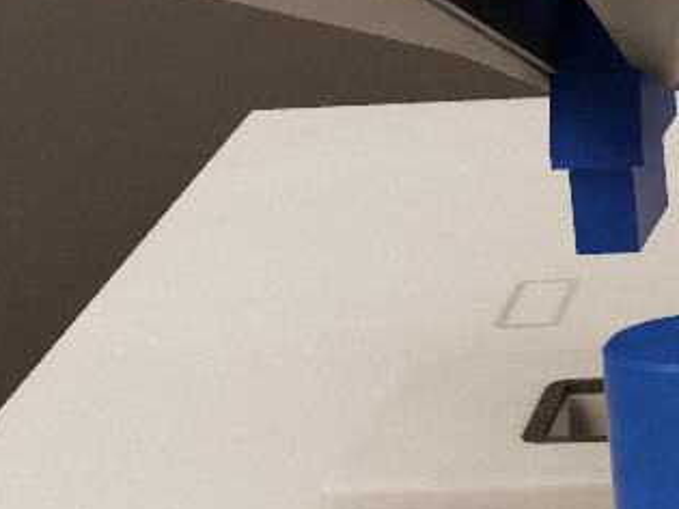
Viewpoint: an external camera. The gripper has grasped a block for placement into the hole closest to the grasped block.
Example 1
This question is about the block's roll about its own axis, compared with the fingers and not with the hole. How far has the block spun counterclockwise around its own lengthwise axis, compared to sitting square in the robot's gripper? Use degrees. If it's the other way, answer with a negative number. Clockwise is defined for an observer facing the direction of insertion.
-1
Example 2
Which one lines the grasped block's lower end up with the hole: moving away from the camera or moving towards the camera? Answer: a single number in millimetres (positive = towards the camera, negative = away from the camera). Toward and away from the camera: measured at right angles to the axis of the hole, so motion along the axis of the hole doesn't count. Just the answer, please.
-8
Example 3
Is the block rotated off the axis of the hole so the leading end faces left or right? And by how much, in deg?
1° right
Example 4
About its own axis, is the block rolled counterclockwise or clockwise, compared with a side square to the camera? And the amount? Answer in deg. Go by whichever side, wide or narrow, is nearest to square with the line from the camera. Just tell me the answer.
11° clockwise
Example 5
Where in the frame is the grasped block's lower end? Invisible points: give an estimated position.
x=623, y=229
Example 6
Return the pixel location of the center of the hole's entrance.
x=587, y=409
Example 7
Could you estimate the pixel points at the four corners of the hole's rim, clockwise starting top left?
x=566, y=384, x=633, y=382, x=610, y=435, x=540, y=437
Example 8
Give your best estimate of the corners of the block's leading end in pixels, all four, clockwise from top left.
x=607, y=207, x=669, y=204, x=639, y=252, x=576, y=255
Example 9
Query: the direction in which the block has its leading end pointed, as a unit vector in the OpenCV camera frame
[0.12, 0.96, 0.26]
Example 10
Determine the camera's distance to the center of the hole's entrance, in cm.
52.3 cm
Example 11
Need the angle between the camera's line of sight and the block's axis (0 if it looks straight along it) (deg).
75
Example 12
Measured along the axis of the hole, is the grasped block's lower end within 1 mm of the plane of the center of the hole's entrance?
No
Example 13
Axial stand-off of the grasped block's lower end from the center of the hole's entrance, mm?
22 mm
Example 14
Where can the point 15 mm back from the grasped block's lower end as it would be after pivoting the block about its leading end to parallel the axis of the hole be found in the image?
x=612, y=90
